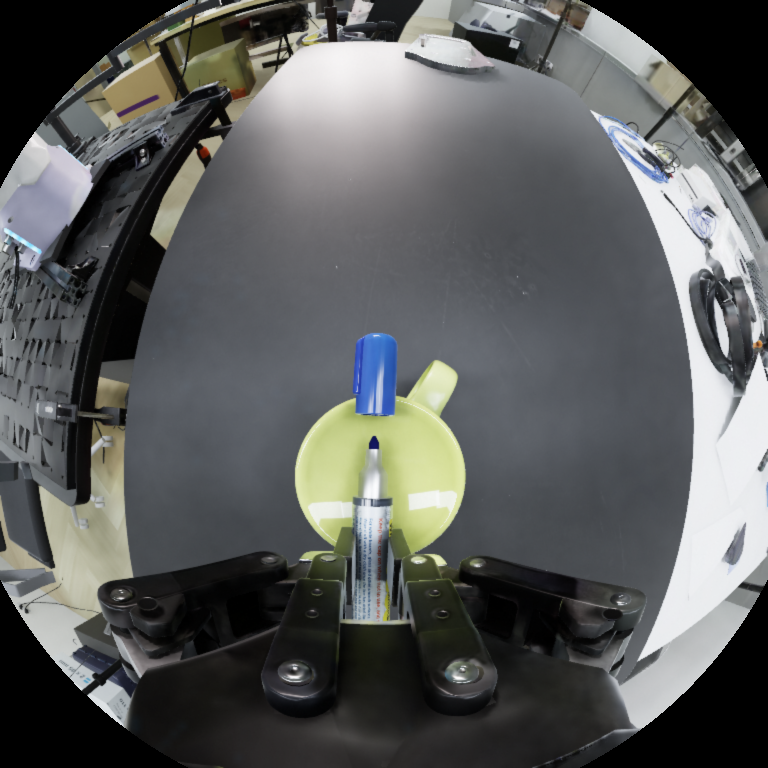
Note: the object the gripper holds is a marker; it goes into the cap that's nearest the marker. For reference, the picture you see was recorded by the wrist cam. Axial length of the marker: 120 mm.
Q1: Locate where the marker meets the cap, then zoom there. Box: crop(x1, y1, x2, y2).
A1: crop(310, 390, 420, 500)
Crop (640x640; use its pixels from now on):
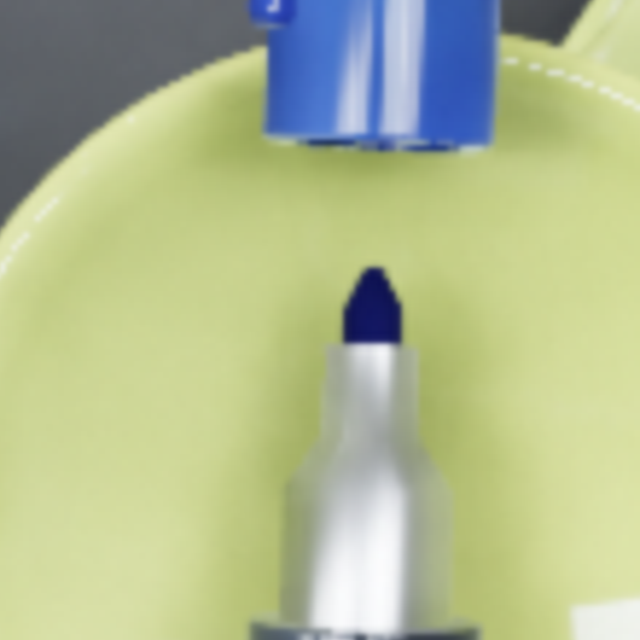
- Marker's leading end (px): (374, 265)
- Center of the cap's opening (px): (378, 145)
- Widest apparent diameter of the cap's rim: 171 px
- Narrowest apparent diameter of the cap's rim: 8 px
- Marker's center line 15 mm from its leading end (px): (369, 460)
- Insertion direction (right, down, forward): [0.04, -0.99, 0.15]
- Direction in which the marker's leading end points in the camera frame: [0.02, -0.96, 0.26]
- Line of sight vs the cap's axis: 87°
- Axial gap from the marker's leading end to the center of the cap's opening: 9 mm
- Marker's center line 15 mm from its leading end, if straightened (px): (366, 458)
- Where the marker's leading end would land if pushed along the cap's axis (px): (379, 146)
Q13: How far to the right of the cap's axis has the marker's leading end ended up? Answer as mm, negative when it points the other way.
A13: 0
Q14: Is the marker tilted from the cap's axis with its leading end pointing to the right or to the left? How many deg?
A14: 1° left
